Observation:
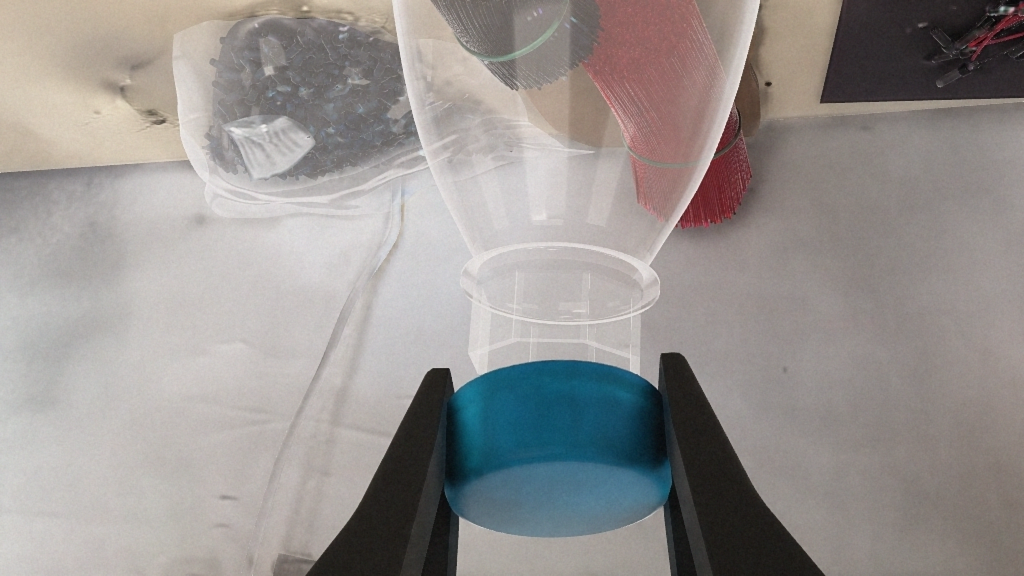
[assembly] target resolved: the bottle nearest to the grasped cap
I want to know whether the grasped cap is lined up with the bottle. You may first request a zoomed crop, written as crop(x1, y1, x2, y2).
crop(400, 230, 720, 550)
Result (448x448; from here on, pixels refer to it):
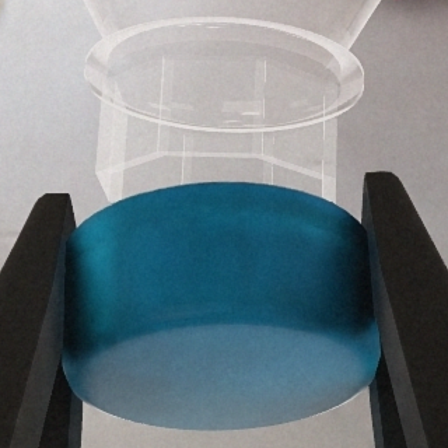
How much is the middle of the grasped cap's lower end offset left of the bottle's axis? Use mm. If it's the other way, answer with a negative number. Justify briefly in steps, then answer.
Leading end at (216,254), bottle at (217,190)
Gap along the axis ≈ 7.0 mm
Pushed straight on, it lands at (219,191)
Its miss has a component of 1.8 px right
Scale that way ≈ 9.26 px/mm
Offset = 1.8 / 9.26 = 0.2 mm
=> -0.2
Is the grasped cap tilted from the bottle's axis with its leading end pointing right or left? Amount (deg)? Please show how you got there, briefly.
Leading end at (216,254)
10 mm back along its center line: (220,342)
If it were straight, that would be at (211,347)
The difference has a component of 7.9 px right
At about 9.7 px/mm, that's 7.9 / 9.7 = 0.8 mm
Its tail end leans asin(0.8 / 10) = 5° that way, so its leading end points left
=> 5 degrees left
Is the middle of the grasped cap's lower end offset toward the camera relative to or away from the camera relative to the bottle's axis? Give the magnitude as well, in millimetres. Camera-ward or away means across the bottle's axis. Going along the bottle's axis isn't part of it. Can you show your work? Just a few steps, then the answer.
Leading end at (216,254), bottle at (217,190)
Gap along the axis ≈ 7.0 mm
Pushed straight on, it lands at (219,191)
Its miss has a component of 0.3 px away from the camera
Scale that way ≈ 2.78 px/mm
Offset = 0.3 / 2.78 = 0.1 mm
=> 0.1 mm away
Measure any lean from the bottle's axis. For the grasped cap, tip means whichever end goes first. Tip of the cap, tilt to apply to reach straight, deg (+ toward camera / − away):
11°
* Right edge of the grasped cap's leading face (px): (370,251)
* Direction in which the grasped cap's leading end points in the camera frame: [-0.02, -0.84, 0.54]
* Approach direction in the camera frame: [0.06, -0.93, 0.37]
